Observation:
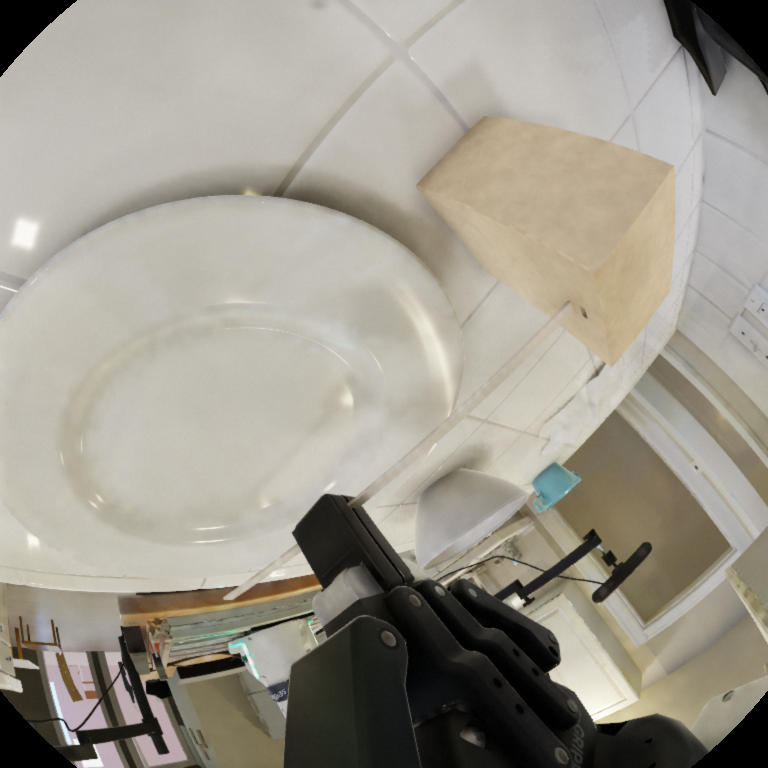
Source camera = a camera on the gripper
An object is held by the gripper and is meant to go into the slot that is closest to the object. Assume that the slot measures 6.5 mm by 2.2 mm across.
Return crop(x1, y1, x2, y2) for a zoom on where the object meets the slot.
crop(500, 270, 610, 380)
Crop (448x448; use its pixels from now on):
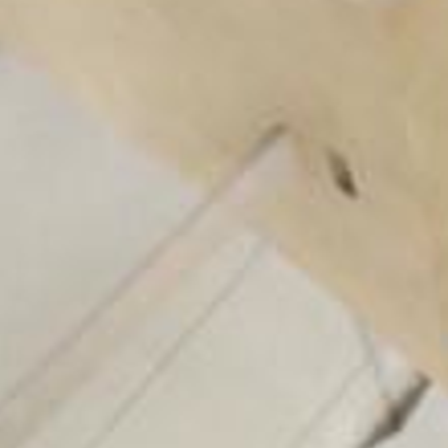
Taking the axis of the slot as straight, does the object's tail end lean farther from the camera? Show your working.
If it were straight, the object would be seen about 75° from end-on
It's seen about 70° from end-on
Its tail end leans 75 - 70 = 5° closer to the camera, so its leading end points farther from the camera
Final answer: No
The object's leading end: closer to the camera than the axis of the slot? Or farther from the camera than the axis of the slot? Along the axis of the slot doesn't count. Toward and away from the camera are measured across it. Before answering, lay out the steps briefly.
Leading end at (288, 145), slot at (340, 172)
Gap along the axis ≈ 0.8 mm
Pushed straight in, it lands at (294, 138)
Its miss has a component of 6.1 px farther from the camera
Scale that way ≈ 3.75 px/mm
Offset = 6.1 / 3.75 = 1.6 mm
Final answer: Farther
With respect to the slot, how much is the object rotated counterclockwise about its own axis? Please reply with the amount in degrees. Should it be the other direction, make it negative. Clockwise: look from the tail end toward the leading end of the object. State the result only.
2
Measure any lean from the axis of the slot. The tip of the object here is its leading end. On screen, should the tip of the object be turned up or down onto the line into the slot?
up
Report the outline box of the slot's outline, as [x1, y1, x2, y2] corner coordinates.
[322, 141, 358, 201]
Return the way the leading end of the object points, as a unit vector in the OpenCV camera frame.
[0.70, -0.68, -0.21]
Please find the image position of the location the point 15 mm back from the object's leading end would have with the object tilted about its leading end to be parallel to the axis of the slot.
(155, 299)
